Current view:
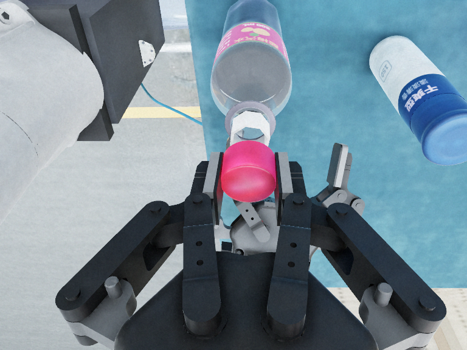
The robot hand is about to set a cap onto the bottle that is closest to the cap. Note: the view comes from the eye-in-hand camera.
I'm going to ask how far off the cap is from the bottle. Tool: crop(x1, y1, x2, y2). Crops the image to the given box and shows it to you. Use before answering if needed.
crop(190, 80, 300, 190)
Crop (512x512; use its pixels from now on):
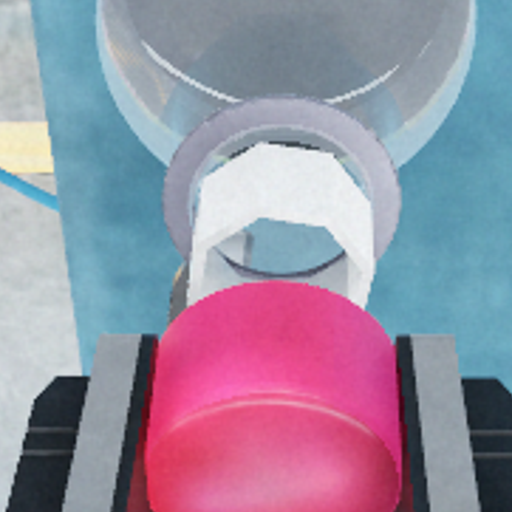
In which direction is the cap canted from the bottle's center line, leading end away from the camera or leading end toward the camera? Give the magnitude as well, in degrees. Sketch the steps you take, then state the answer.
Leading end at (276, 376)
10 mm back along its center line: (273, 433)
If it were straight, that would be at (275, 428)
The difference has a component of 5.5 px away from the camera
At about 6.59 px/mm, that's 5.5 / 6.59 = 0.8 mm
Its back end leans asin(0.8 / 10) = 5° that way, so its leading end points toward the camera
Final answer: toward, 5°
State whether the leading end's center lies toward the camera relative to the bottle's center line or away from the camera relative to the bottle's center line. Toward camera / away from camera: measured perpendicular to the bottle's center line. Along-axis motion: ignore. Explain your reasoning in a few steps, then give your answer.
Leading end at (276, 376), bottle at (279, 287)
Gap along the axis ≈ 15.9 mm
Pushed straight on, it lands at (277, 301)
Its miss has a component of 14.4 px away from the camera
Scale that way ≈ 6.41 px/mm
Offset = 14.4 / 6.41 = 2.2 mm
Final answer: away
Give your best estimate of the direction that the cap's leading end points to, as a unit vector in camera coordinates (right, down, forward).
[0.06, -0.70, 0.71]
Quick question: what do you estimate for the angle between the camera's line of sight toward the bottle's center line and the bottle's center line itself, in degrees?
34°
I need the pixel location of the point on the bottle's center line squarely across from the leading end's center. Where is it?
(277, 361)
